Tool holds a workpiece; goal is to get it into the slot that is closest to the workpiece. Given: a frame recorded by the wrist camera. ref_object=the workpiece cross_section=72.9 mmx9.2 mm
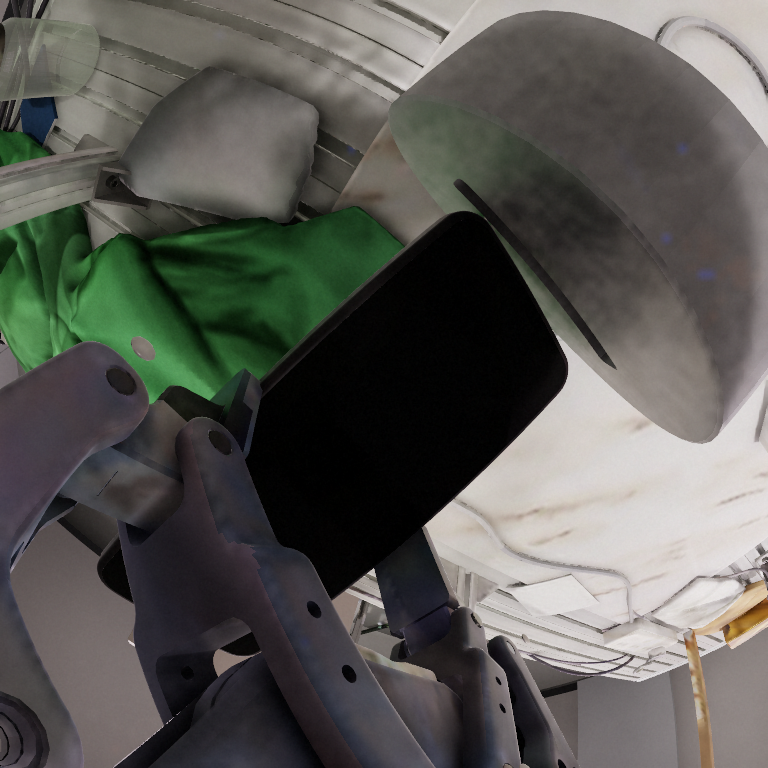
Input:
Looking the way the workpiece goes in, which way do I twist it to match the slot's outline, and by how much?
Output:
Counterclockwise, 10°
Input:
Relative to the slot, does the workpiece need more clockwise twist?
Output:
No.
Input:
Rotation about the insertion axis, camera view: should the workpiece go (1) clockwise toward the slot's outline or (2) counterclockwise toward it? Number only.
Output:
2
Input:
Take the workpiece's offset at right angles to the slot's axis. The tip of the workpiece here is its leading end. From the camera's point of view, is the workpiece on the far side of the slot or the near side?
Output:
The far side
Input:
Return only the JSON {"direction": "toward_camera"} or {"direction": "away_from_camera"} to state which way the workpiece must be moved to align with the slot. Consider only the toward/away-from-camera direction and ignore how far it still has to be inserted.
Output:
{"direction": "toward_camera"}
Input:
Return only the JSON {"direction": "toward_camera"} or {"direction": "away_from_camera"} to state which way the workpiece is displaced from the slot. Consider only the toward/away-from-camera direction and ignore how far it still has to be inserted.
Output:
{"direction": "away_from_camera"}
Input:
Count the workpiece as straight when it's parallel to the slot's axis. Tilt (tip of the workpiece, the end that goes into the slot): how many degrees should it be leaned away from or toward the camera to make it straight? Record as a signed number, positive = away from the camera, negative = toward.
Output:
-17°
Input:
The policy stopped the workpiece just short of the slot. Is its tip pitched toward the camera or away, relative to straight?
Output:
Its tip is pitched away from the camera.
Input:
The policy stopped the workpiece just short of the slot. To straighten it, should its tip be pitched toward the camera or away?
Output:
Its tip should be pitched toward the camera.
